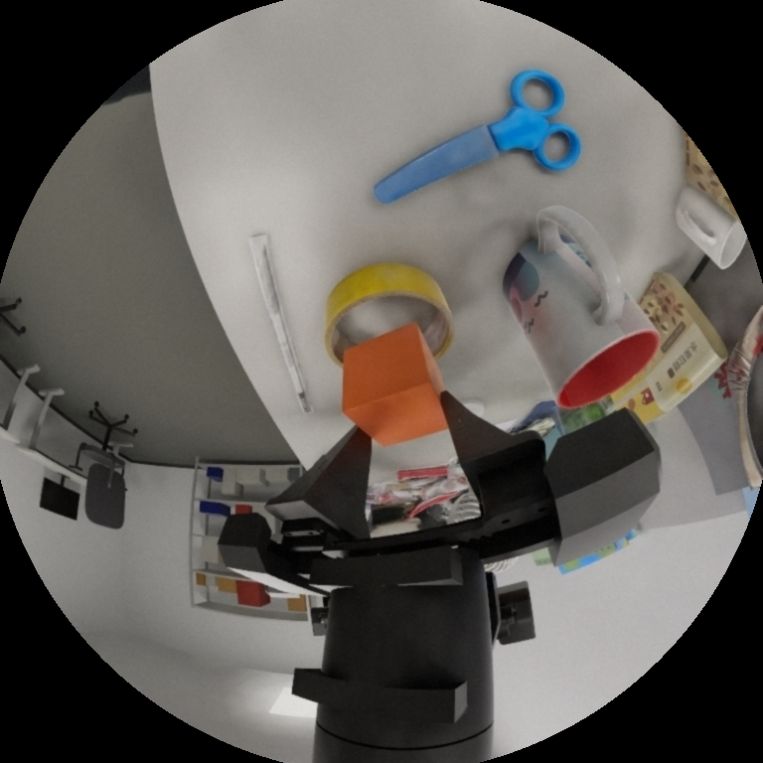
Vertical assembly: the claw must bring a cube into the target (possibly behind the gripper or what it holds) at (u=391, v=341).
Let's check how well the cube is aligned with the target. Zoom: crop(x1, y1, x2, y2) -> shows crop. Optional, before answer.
crop(330, 240, 530, 440)
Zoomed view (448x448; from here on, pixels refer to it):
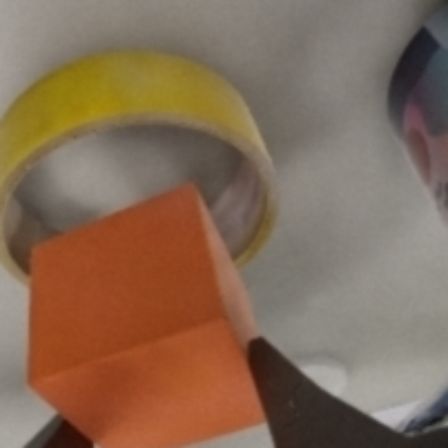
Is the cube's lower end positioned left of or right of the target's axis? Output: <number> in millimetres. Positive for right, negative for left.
0.3
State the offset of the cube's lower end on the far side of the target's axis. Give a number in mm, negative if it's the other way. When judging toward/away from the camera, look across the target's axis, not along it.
9.5
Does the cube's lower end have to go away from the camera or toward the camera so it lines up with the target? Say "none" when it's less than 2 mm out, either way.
toward
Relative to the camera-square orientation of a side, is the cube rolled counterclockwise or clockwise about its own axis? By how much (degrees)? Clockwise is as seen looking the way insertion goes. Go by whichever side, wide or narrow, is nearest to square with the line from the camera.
counterclockwise, 18°
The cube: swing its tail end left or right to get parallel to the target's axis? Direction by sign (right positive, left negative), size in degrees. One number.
1
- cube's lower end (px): (146, 270)
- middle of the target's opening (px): (137, 226)
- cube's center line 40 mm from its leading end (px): (160, 381)
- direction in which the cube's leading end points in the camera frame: [-0.07, -0.77, 0.63]
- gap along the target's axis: 9.8 mm
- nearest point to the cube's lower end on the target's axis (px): (141, 251)
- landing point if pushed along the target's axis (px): (141, 245)
